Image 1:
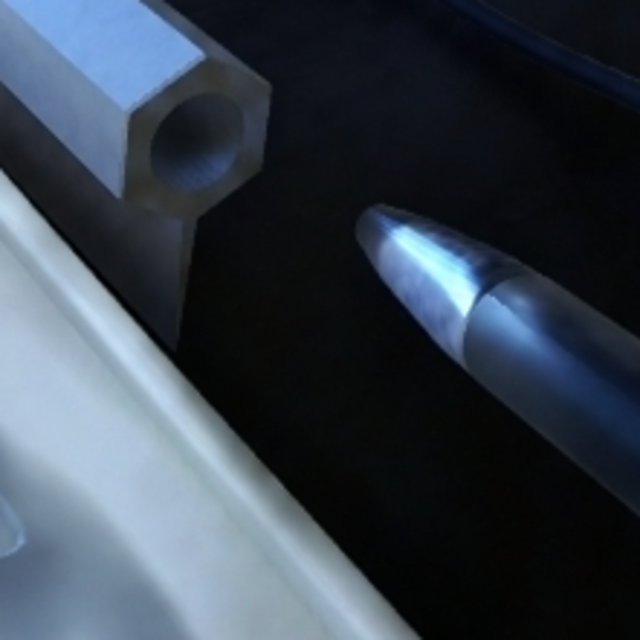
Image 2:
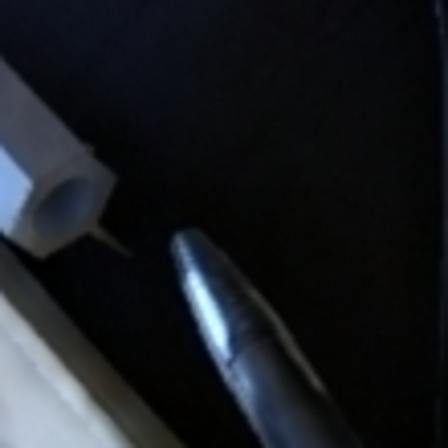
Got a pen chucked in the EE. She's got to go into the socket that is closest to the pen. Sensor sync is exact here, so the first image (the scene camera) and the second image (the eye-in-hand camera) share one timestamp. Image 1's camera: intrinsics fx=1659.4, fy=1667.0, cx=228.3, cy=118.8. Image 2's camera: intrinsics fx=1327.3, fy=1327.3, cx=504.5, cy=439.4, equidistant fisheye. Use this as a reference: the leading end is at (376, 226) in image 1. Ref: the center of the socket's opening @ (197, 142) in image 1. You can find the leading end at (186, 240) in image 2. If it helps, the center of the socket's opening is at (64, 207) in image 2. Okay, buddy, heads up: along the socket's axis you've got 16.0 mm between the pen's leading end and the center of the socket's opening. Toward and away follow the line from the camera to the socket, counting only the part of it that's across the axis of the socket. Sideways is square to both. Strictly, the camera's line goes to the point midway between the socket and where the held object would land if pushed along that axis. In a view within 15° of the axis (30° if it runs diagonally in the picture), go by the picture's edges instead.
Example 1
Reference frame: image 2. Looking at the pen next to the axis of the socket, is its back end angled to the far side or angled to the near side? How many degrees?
9.3° to the near side
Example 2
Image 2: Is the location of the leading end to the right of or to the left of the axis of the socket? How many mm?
8.5 mm right
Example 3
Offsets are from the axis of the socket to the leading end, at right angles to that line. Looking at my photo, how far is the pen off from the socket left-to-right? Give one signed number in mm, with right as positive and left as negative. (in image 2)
+8.5 mm
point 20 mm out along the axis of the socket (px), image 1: (325, 254)
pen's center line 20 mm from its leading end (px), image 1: (502, 322)
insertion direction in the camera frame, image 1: [-0.52, -0.44, 0.73]
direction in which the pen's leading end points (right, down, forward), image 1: [-0.39, -0.30, 0.87]
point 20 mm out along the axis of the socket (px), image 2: (153, 305)
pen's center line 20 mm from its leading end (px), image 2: (255, 354)
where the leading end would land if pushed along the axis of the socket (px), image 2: (114, 165)
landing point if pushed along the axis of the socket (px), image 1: (274, 142)
